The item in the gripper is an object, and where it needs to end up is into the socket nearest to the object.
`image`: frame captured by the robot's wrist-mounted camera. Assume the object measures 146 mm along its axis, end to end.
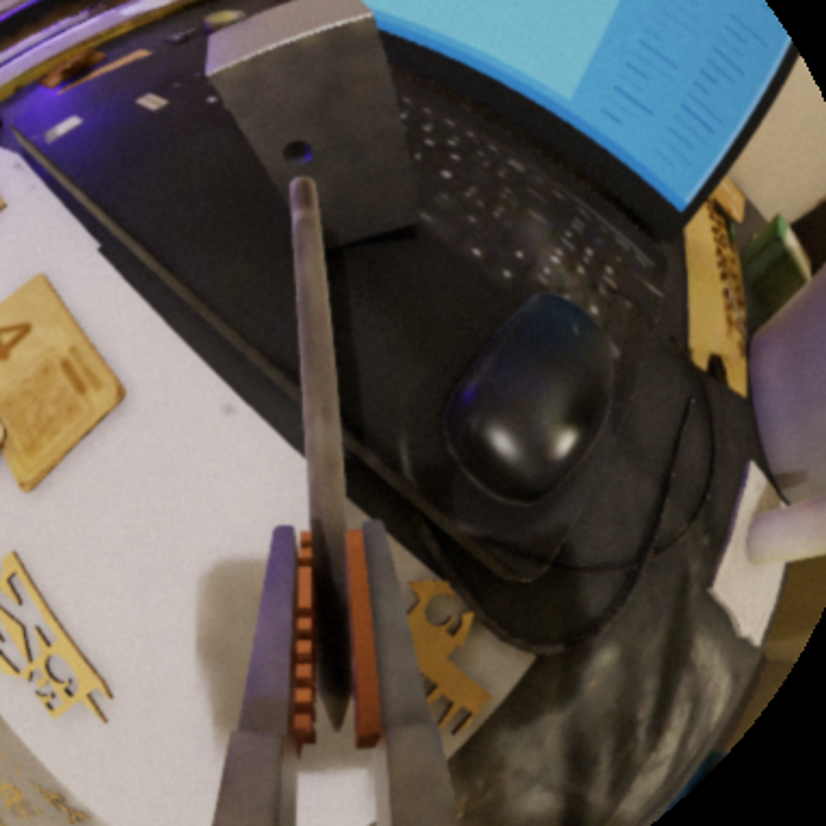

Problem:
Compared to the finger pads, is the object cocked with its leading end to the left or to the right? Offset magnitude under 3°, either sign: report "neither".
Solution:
neither
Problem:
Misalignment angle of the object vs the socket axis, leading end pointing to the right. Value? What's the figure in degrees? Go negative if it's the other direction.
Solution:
4
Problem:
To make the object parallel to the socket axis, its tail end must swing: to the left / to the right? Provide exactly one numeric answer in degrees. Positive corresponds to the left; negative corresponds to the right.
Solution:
-4
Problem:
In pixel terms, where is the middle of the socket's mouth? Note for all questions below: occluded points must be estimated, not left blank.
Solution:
x=297, y=153
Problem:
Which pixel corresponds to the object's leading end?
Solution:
x=302, y=185
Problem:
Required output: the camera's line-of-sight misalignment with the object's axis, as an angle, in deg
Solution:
43°
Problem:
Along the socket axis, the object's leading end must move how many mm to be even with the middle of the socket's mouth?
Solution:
16.8 mm
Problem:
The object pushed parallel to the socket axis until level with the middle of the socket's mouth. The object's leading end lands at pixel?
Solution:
x=295, y=153
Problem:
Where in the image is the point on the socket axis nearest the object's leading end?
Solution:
x=304, y=185
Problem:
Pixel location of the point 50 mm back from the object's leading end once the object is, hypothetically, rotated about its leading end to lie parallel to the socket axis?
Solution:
x=329, y=326
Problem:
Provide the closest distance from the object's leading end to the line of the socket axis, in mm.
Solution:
0.7 mm
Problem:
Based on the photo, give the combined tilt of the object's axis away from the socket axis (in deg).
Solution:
4°
